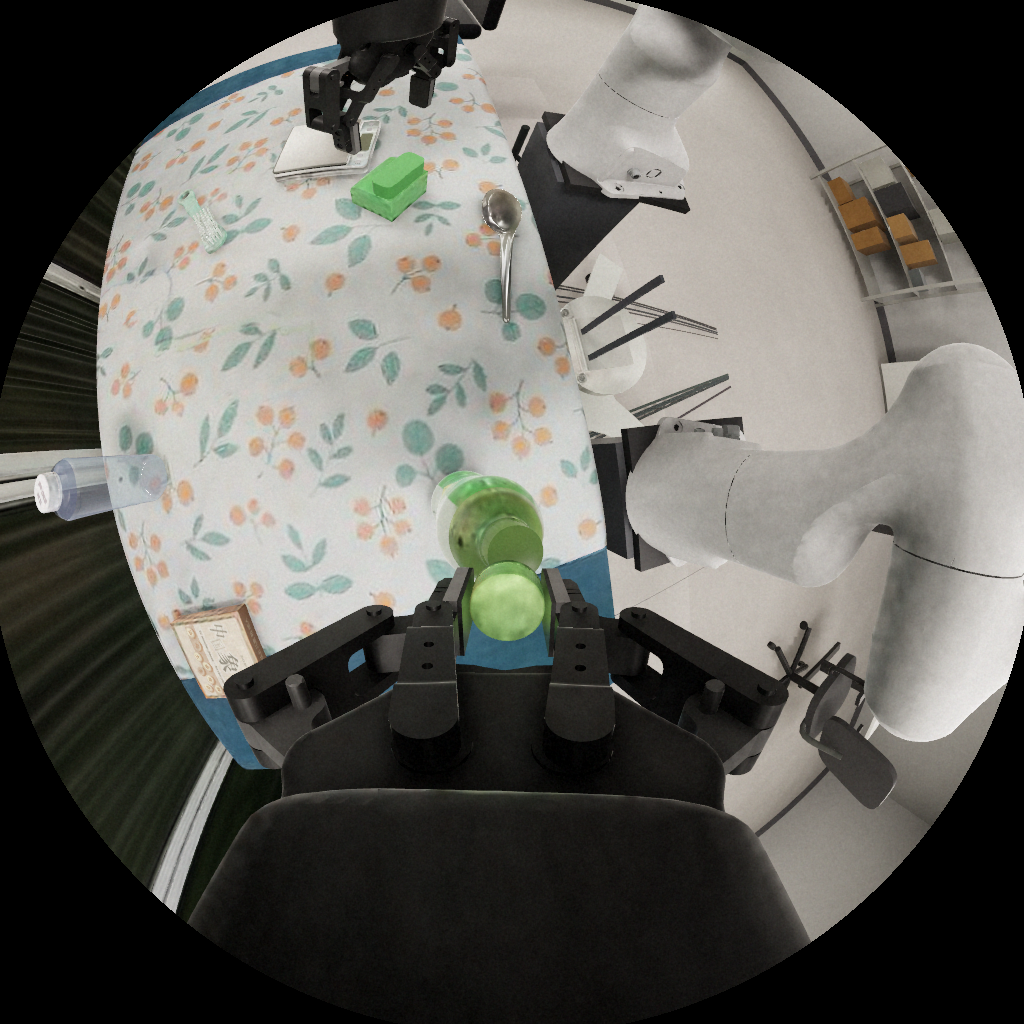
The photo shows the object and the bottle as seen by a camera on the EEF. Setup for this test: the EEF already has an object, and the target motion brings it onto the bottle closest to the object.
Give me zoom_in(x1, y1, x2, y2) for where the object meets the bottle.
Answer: zoom_in(390, 440, 620, 670)
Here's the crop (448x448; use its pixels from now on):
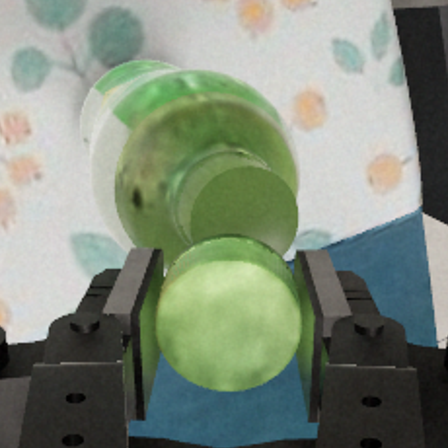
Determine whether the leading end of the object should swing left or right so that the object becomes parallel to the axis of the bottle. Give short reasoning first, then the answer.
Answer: Leading end at (229, 298)
10 mm back along its center line: (228, 316)
If it were straight, that would be at (240, 315)
The difference has a component of 11.6 px left
At about 4.68 px/mm, that's 11.6 / 4.68 = 2.5 mm
Its tail end leans asin(2.5 / 10) = 14° that way, so its leading end points right
So: left
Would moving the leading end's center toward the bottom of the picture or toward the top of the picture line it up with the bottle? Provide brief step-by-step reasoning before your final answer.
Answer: Leading end at (229, 298), bottle at (245, 221)
Gap along the axis ≈ 4.3 mm
Pushed straight on, it lands at (225, 292)
Its miss has a component of 68.7 px toward the bottom of the picture
Scale that way ≈ 4.21 px/mm
Offset = 68.7 / 4.21 = 16.3 mm
So: up
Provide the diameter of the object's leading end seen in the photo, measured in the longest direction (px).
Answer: 137 px
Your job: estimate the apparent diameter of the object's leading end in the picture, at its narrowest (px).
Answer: 125 px
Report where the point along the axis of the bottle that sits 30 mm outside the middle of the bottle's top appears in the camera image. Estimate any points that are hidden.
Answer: (286, 263)
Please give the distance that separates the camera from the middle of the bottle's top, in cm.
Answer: 15.7 cm
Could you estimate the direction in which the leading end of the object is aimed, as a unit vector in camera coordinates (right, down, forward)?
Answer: [0.01, -0.15, 0.99]
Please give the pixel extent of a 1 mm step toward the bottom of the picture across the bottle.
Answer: 4.3
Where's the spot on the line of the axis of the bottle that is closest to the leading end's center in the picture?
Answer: (250, 226)
